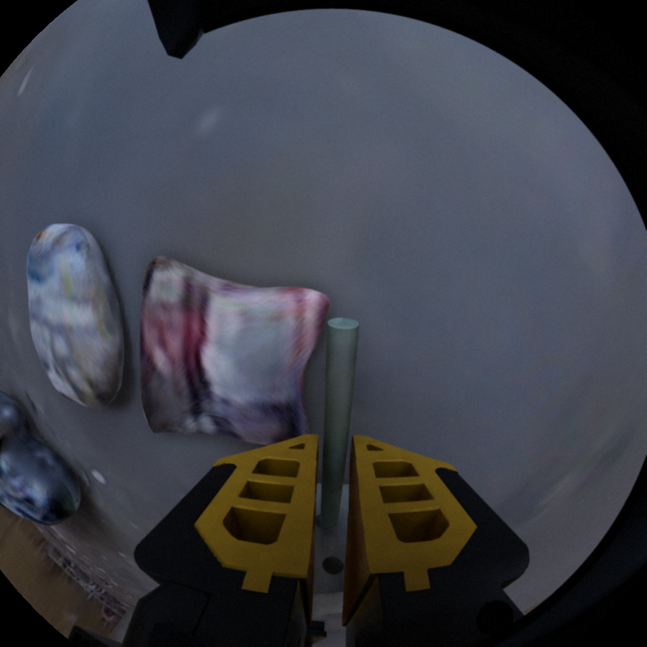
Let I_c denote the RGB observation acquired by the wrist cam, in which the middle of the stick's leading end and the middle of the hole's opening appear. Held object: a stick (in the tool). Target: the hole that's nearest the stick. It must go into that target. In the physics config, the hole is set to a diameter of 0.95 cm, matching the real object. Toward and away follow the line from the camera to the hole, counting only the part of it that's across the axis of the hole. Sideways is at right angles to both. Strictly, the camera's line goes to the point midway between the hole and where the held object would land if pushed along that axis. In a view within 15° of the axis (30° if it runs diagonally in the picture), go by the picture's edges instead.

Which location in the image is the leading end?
(329, 521)

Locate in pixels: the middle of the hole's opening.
(323, 521)

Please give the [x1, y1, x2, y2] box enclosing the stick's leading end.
[320, 514, 337, 528]

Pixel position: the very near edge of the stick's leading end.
(325, 528)

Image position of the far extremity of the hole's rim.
(327, 515)

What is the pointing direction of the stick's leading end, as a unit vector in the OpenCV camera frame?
[-0.03, 0.93, 0.36]

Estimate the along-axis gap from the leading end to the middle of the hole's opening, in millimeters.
10 mm

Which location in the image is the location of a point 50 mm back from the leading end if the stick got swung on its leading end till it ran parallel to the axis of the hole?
(367, 446)

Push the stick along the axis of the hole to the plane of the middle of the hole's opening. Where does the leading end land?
(323, 531)

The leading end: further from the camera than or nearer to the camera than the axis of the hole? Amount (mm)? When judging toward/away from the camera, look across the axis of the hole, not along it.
nearer, 6 mm

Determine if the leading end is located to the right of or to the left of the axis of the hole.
right

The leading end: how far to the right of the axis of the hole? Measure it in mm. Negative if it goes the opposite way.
+2

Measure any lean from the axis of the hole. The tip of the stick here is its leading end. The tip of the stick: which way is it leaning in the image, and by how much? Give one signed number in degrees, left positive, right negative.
-10°

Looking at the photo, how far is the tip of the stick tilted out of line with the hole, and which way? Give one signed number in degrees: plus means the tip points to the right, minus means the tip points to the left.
10°

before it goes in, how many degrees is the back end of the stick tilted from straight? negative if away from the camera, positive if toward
+10°

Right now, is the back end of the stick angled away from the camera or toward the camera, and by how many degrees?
Toward the camera, 10 degrees
